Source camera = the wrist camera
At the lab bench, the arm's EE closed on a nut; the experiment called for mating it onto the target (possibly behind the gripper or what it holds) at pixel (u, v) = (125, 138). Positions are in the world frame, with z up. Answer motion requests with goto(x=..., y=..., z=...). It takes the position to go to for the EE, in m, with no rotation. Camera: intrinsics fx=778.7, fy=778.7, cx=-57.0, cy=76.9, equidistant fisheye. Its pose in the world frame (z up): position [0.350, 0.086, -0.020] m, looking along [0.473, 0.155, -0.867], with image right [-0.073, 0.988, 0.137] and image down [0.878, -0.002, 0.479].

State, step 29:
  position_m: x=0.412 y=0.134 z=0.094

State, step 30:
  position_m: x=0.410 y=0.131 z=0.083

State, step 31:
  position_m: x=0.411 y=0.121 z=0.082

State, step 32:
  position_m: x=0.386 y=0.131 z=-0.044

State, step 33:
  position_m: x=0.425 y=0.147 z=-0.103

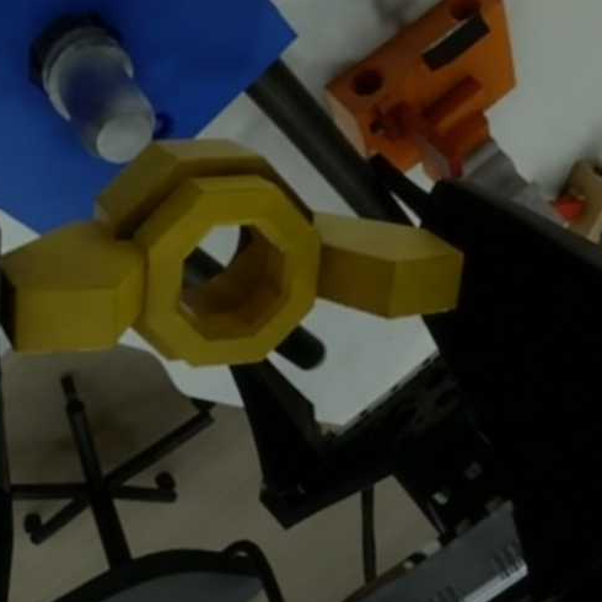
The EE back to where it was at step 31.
goto(x=0.411, y=0.121, z=0.082)
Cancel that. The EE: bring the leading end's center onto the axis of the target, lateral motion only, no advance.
goto(x=0.421, y=0.143, z=-0.103)
